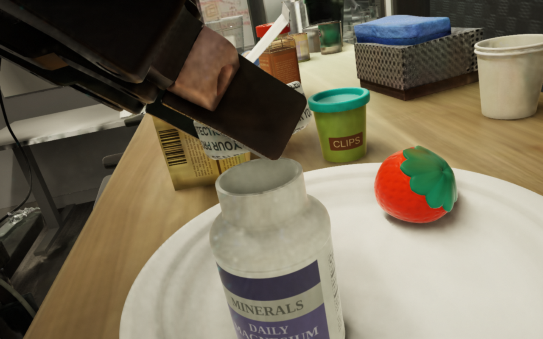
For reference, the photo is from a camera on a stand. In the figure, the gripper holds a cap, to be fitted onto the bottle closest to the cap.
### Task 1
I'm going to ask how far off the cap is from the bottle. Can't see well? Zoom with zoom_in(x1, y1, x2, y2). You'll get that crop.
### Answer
zoom_in(150, 50, 330, 230)
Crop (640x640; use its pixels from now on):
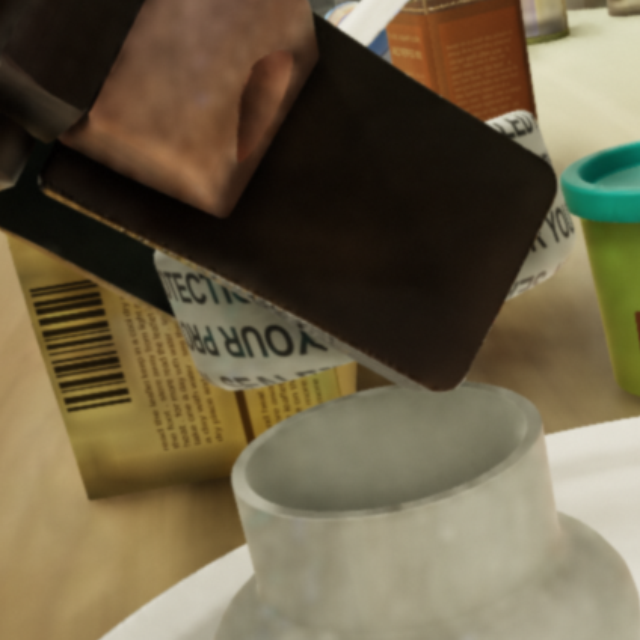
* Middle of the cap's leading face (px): (394, 322)
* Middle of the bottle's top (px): (385, 442)
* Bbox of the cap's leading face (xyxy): [211, 253, 579, 397]
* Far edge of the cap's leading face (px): (394, 301)
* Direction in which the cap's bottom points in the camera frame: [0.34, 0.92, 0.19]
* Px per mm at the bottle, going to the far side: 3.9
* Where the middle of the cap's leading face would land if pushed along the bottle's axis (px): (415, 428)
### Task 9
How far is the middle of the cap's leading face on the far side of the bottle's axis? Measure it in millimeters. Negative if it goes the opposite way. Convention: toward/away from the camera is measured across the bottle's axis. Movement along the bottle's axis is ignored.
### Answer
2.0
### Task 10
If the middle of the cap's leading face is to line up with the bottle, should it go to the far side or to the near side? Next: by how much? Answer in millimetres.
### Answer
Near side, 2.0 mm
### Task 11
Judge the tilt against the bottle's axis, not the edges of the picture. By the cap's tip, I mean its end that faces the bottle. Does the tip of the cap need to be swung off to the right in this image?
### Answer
No.
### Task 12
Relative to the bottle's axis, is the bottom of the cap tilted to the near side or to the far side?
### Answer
Near side
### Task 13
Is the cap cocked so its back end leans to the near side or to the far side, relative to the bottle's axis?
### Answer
Far side
